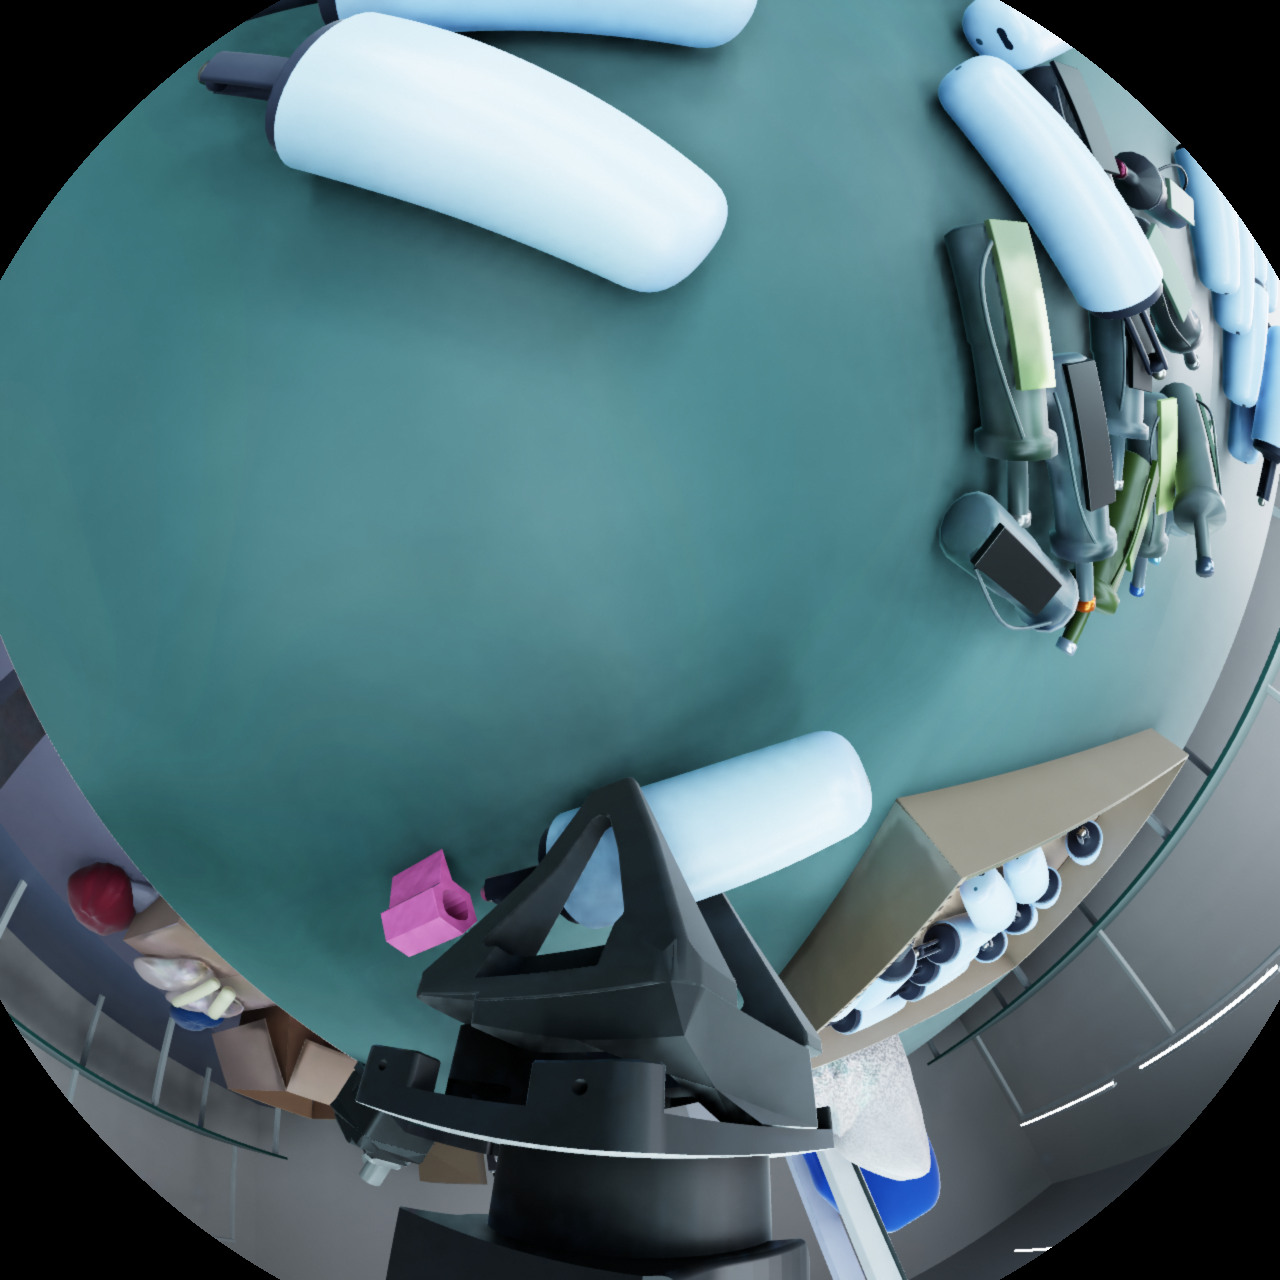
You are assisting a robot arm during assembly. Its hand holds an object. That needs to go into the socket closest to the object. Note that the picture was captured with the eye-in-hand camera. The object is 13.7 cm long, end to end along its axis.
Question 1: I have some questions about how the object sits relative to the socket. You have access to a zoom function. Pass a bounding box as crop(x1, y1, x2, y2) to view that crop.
crop(430, 850, 530, 950)
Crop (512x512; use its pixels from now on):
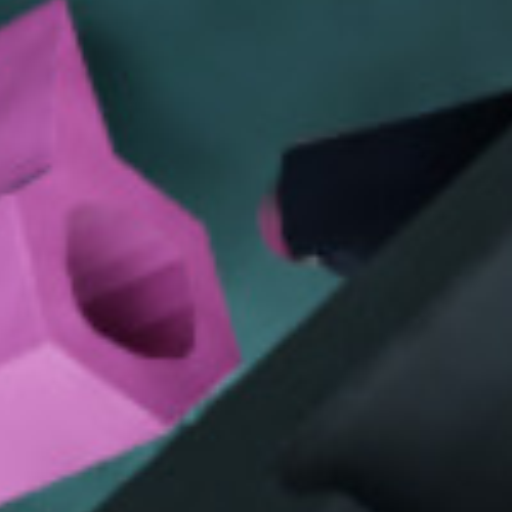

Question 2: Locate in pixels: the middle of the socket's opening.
(130, 281)

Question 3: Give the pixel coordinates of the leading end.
(272, 226)

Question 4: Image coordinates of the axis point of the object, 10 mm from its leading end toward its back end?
(375, 204)

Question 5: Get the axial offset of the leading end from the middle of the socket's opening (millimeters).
6 mm

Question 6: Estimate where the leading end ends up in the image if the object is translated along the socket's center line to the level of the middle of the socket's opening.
(210, 257)

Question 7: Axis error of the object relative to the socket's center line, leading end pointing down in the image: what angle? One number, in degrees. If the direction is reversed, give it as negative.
-11

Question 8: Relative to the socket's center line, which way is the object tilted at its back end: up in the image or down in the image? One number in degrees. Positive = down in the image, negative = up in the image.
+11

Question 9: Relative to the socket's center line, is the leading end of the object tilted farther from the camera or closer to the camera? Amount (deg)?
farther, 7°

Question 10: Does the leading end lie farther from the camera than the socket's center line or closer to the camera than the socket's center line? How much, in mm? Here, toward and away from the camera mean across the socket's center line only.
farther, 10 mm
